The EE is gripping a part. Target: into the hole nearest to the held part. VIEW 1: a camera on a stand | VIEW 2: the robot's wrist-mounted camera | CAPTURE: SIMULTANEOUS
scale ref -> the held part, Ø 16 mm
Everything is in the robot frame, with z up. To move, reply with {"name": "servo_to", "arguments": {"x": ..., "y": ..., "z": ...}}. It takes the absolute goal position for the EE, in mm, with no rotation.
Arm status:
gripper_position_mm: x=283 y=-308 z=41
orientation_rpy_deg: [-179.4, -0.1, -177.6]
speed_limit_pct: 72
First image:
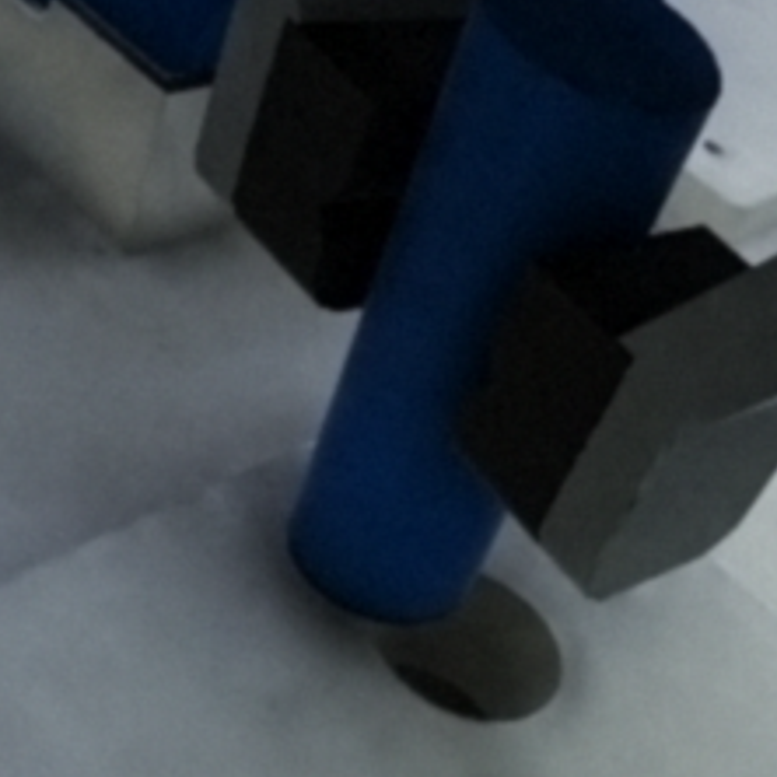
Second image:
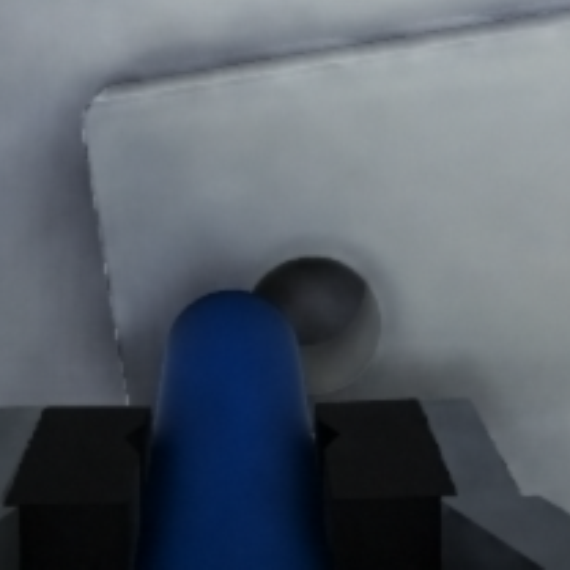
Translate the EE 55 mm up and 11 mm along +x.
{"name": "servo_to", "arguments": {"x": 294, "y": -308, "z": 96}}
